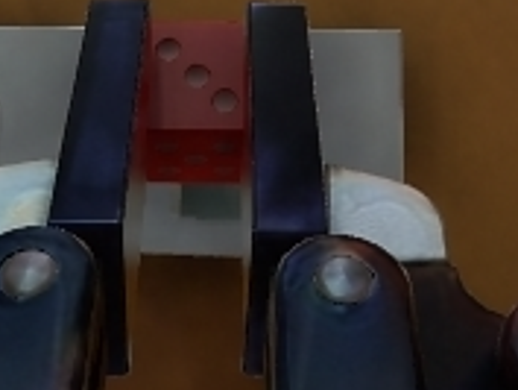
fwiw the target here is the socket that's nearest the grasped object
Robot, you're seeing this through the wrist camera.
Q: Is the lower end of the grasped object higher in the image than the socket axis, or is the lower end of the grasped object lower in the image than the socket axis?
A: Higher

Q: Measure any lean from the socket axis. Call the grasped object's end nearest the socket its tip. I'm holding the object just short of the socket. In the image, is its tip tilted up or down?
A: Down

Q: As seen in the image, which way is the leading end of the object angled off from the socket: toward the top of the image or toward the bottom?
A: bottom

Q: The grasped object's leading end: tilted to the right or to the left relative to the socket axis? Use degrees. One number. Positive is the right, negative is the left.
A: -7

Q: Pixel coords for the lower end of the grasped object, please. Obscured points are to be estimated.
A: (197, 129)

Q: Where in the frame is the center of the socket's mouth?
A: (229, 159)

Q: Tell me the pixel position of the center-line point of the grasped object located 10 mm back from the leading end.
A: (196, 95)

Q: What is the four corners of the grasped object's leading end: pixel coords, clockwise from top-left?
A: (141, 77), (255, 77), (257, 186), (136, 185)

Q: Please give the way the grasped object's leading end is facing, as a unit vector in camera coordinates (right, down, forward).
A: [-0.01, 0.57, 0.82]

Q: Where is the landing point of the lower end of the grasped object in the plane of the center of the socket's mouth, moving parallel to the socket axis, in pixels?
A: (216, 145)

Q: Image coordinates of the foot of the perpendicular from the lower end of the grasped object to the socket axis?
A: (212, 145)
